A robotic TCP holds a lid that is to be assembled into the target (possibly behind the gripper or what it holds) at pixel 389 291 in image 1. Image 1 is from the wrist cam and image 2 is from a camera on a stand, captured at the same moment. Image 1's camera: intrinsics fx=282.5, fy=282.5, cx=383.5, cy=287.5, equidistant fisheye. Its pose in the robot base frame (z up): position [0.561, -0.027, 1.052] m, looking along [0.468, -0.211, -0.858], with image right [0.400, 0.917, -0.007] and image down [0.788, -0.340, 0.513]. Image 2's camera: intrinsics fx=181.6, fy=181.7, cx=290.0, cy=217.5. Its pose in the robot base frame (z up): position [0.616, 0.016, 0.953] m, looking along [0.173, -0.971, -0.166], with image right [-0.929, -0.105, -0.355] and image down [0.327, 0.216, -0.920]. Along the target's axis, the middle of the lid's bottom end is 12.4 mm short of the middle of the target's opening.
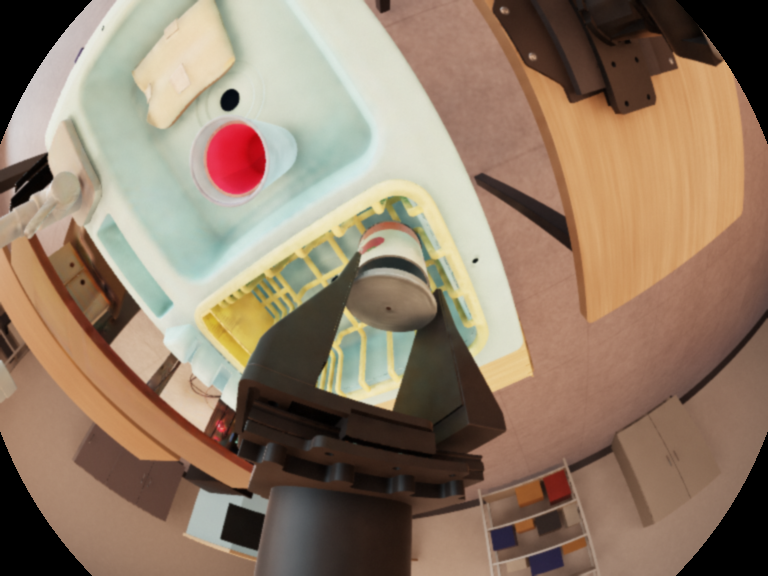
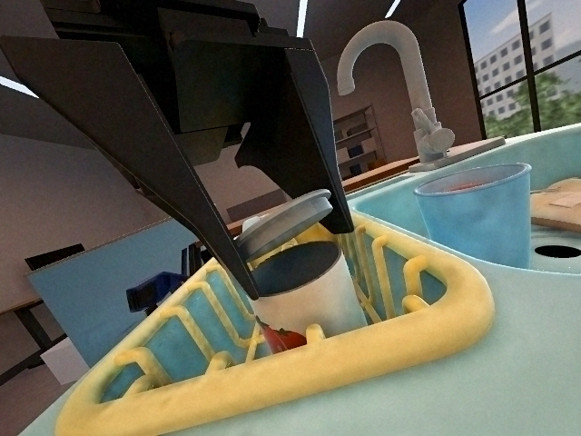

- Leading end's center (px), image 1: (391, 296)
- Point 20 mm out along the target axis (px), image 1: (390, 312)
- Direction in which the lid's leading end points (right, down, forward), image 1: [0.17, -0.76, 0.62]
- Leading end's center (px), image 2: (289, 236)
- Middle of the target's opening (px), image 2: (291, 263)
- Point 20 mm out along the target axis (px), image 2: (274, 221)
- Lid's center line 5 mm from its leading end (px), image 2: (283, 226)
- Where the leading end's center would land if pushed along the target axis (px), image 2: (300, 263)
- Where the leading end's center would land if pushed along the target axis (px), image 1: (391, 283)
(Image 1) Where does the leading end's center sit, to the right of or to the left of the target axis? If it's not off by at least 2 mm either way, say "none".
none
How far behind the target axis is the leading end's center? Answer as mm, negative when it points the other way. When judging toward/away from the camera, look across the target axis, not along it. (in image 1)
-4.8
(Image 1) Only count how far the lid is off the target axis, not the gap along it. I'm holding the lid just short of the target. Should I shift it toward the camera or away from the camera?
I should shift it away from the camera.
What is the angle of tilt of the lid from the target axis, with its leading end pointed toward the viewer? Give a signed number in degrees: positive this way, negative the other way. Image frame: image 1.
19
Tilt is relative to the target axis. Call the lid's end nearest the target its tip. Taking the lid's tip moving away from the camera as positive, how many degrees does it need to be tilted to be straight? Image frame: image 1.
19°
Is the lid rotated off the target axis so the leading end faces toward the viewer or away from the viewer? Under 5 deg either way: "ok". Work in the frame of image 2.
Toward
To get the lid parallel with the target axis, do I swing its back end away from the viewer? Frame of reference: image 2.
No
